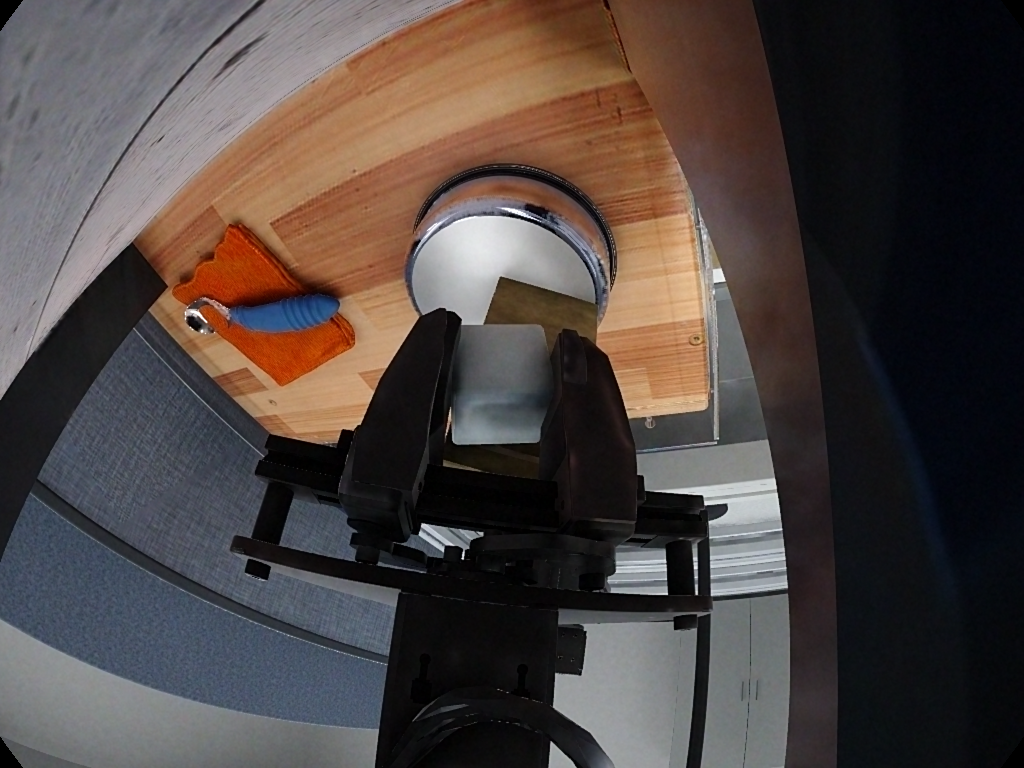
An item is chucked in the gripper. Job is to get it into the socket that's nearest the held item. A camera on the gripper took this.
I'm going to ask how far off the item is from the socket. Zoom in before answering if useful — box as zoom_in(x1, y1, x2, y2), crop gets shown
zoom_in(330, 300, 620, 590)
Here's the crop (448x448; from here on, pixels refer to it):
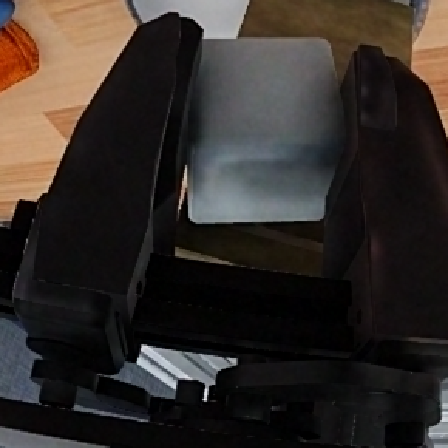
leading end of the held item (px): (251, 171)
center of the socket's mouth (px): (300, 176)
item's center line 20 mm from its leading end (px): (262, 104)
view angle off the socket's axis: 36.1°
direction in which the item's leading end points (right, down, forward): [-0.13, 0.60, 0.79]
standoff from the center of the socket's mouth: 2.2 mm
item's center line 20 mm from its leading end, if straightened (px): (273, 105)
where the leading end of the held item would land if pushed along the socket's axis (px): (249, 177)
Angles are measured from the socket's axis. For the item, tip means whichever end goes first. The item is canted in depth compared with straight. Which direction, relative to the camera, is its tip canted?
Away from the camera
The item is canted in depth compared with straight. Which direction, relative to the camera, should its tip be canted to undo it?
Toward the camera
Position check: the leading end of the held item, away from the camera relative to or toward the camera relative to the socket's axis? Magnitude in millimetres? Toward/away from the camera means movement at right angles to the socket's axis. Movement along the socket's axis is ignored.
toward, 4.6 mm
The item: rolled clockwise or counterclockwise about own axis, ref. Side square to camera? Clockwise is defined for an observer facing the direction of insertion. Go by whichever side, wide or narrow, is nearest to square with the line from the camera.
counterclockwise
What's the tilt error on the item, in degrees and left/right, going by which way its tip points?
5.0° right
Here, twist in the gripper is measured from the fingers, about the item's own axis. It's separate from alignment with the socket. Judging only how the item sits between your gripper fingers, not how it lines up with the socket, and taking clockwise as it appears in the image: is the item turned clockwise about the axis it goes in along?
No
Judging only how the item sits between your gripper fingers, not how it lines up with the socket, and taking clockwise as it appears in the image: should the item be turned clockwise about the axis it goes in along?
Yes
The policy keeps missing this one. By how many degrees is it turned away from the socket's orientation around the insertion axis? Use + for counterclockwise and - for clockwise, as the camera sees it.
17.1°
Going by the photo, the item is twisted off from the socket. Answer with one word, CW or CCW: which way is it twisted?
CCW
